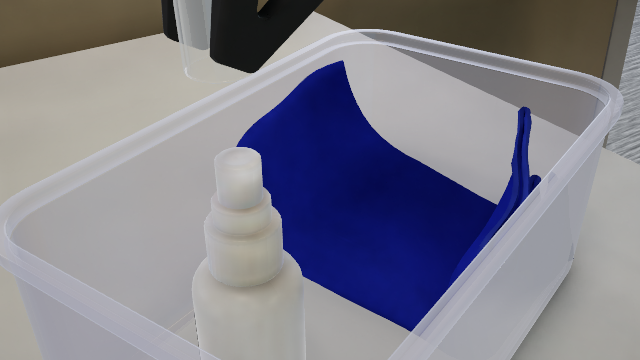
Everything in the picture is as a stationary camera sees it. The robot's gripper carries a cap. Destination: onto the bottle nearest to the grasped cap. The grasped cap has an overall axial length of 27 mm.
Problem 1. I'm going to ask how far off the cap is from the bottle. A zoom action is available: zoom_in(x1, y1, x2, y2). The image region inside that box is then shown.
zoom_in(130, 40, 310, 220)
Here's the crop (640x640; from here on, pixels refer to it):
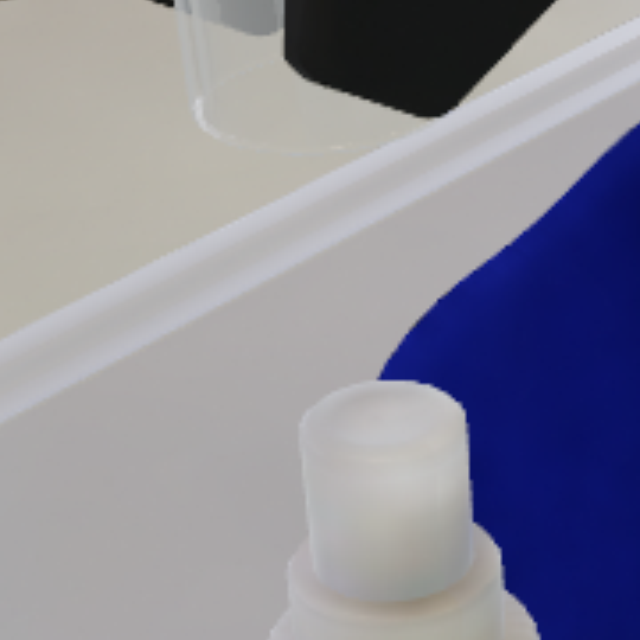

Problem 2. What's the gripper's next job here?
Shift the cap 2 mm right and 8 mm toward the camera. Then guide it straight on.

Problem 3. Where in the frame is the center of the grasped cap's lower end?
(328, 101)

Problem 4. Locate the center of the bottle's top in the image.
(382, 415)

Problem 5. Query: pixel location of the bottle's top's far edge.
(378, 375)

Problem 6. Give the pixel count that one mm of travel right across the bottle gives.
12.4

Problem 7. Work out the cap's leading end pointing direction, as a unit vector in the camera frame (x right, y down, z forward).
[0.04, 0.85, 0.53]

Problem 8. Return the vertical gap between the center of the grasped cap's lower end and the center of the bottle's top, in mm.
24 mm

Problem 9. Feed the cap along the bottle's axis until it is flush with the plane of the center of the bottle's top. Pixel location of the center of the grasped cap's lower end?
(352, 372)
